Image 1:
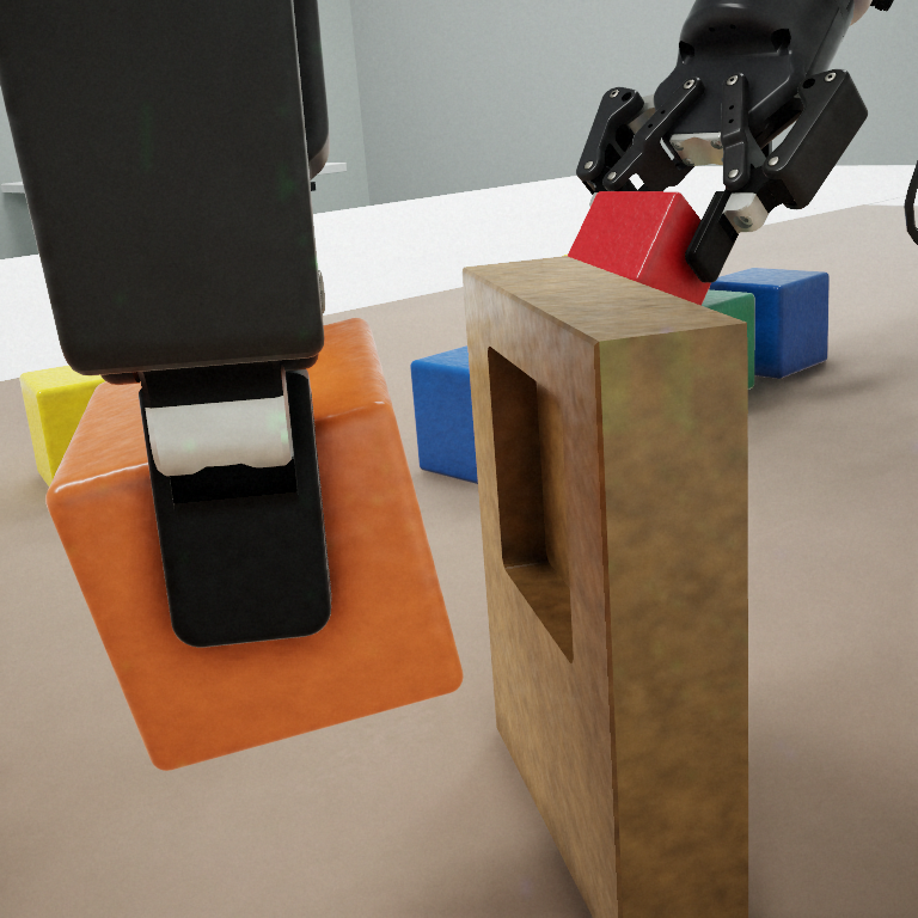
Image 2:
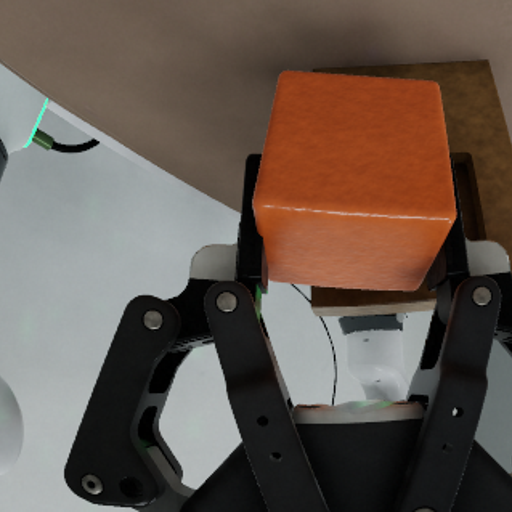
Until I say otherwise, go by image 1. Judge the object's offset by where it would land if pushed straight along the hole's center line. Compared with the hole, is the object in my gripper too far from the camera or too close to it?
It's too close to the camera.
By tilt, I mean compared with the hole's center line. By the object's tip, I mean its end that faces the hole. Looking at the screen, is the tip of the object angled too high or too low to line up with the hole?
Too high
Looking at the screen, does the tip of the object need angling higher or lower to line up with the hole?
Lower
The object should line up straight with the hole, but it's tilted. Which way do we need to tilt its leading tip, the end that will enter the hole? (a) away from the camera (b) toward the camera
a
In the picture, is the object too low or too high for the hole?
It's too high in the picture.
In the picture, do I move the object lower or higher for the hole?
Move it lower in the picture.
